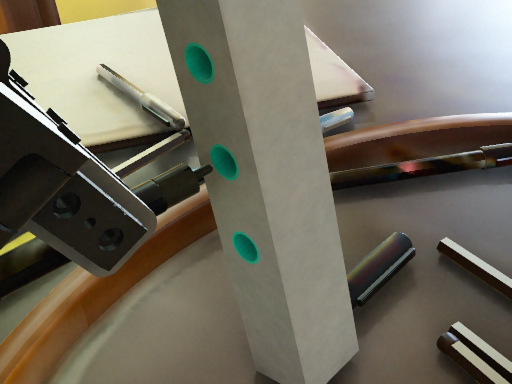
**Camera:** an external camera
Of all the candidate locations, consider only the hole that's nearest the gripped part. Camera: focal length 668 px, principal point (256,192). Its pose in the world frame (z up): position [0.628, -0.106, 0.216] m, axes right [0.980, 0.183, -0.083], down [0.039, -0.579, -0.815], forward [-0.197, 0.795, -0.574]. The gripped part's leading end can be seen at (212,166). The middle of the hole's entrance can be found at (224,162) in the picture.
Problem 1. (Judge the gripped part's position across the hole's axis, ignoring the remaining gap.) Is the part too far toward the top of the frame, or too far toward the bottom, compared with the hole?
Too far toward the top
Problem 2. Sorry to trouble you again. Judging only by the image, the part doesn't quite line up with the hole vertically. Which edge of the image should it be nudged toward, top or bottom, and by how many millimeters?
Bottom, 1 mm
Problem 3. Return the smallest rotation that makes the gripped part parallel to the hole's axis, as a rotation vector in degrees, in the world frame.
[-4, 3, 12]
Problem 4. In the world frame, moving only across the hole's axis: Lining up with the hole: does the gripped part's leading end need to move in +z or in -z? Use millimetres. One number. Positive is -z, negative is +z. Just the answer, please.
2
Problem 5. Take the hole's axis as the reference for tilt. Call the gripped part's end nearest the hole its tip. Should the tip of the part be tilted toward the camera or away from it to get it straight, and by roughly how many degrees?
Away from the camera, 13°
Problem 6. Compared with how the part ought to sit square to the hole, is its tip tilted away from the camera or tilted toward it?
Toward it
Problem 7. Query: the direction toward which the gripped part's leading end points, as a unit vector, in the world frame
[0.70, 0.70, 0.08]
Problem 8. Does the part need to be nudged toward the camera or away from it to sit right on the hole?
Away from it
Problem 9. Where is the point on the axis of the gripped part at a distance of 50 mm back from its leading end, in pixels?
(51,249)
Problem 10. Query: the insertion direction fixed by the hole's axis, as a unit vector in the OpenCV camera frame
[0.68, -0.47, 0.56]
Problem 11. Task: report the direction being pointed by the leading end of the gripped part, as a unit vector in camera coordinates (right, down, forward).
[0.81, -0.45, 0.37]
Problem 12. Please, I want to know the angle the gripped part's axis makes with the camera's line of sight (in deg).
70 degrees
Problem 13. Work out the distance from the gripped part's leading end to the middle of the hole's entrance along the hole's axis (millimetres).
6 mm
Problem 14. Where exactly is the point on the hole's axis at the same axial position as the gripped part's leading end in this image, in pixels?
(209,171)
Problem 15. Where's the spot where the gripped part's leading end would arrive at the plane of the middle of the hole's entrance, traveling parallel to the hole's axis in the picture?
(227,157)
